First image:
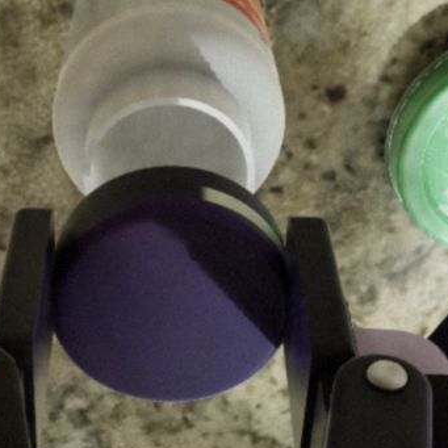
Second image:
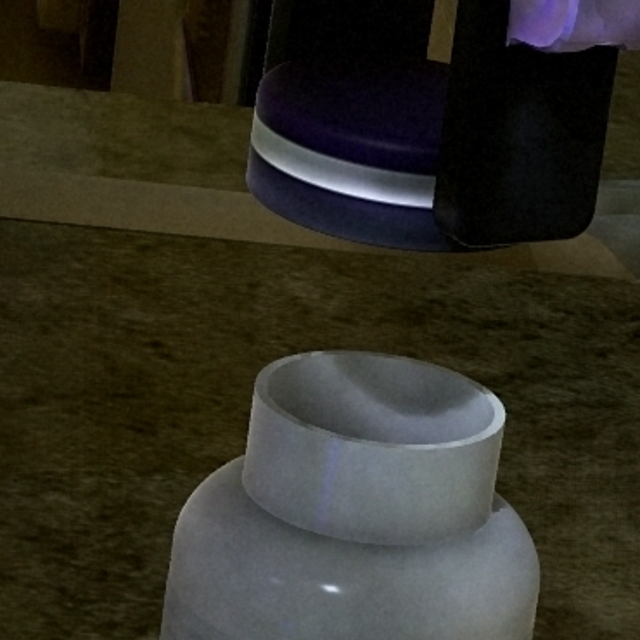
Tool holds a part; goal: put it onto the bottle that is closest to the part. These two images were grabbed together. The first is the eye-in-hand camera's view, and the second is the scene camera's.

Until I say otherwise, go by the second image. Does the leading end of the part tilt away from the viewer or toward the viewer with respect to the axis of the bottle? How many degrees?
0°
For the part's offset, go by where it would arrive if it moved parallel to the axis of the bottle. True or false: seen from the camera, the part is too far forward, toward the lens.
True
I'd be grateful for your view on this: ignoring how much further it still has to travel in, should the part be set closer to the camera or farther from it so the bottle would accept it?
farther
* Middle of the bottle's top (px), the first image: (169, 177)
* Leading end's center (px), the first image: (170, 265)
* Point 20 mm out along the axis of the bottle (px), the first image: (169, 230)
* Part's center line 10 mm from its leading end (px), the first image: (170, 299)
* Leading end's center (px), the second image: (397, 200)
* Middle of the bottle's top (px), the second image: (380, 398)
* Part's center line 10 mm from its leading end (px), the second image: (407, 128)
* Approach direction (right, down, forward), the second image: [-0.15, 0.92, 0.36]
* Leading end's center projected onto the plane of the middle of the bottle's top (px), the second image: (368, 399)
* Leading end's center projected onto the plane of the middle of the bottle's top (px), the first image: (169, 185)
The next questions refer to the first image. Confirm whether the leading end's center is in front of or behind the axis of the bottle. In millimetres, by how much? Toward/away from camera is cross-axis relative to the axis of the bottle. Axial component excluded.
2.0 mm behind
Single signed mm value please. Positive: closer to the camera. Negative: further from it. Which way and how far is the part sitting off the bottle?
-2.0
